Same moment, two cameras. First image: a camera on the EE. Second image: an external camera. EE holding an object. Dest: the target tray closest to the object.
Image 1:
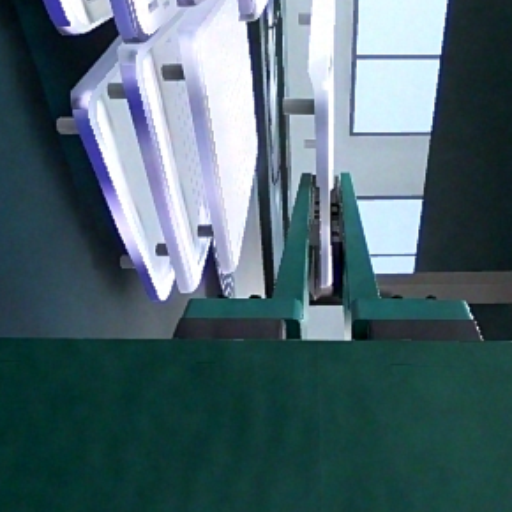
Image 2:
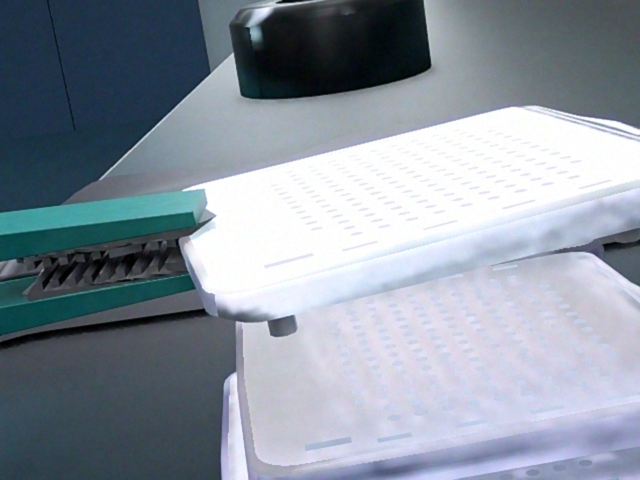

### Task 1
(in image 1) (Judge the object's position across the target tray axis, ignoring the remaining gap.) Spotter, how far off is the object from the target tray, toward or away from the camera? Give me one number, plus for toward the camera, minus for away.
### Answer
+6.8 mm

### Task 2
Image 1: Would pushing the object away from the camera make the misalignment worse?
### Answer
No

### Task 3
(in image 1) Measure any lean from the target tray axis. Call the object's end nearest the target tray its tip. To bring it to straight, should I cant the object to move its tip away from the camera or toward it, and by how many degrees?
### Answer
Tip toward the camera, 3°

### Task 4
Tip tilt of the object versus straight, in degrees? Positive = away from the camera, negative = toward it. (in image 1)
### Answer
+3°

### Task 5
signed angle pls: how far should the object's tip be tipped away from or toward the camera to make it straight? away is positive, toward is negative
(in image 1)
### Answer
-3°

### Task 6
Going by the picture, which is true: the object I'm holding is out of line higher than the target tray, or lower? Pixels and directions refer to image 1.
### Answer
lower

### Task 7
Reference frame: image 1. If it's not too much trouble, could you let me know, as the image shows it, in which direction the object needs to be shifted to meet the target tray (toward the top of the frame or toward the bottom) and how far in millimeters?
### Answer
Toward the top of the frame, 7.2 mm

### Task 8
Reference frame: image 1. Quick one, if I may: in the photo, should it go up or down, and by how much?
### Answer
Up, 7.2 mm
